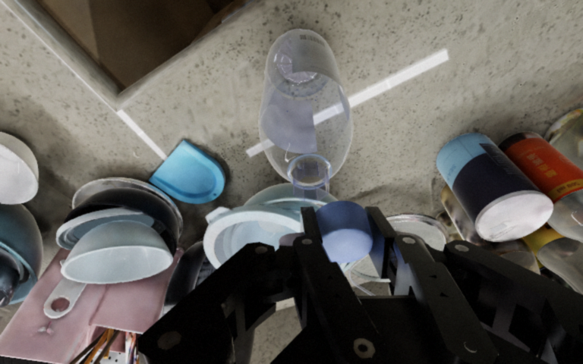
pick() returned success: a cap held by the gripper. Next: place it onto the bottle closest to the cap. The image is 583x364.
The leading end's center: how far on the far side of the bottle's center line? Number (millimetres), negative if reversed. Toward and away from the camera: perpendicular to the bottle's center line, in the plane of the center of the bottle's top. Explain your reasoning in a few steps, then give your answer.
Leading end at (339, 219), bottle at (311, 189)
Gap along the axis ≈ 31.5 mm
Pushed straight on, it lands at (332, 183)
Its miss has a component of 2.9 px closer to the camera
Scale that way ≈ 1.19 px/mm
Offset = 2.9 / 1.19 = 2.4 mm
Final answer: -2.4
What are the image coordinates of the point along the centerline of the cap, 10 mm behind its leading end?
(341, 234)
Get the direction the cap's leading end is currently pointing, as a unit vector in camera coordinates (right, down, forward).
[-0.01, -0.65, 0.76]
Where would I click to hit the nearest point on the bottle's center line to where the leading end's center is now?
(314, 225)
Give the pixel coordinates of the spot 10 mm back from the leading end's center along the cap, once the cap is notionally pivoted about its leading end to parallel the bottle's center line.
(341, 233)
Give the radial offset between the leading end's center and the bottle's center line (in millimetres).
14.3
